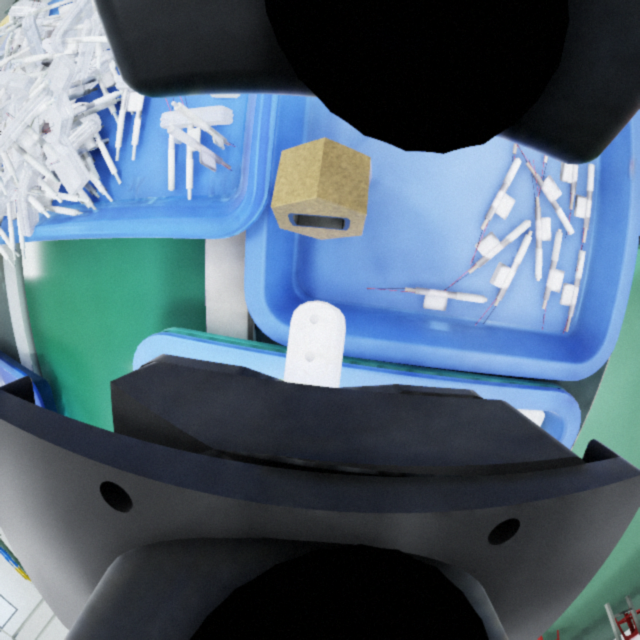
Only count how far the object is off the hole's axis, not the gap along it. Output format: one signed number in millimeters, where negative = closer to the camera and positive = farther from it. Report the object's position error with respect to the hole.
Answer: -8.9

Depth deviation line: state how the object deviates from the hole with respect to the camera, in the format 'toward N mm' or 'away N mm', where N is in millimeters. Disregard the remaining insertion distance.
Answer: toward 8.9 mm

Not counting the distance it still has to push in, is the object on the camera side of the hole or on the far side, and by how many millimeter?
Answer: On the camera side, 8.9 mm.

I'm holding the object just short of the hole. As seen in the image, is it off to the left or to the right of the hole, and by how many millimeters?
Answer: To the right, 4.9 mm

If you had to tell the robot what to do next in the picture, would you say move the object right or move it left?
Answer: I'd say move it left.
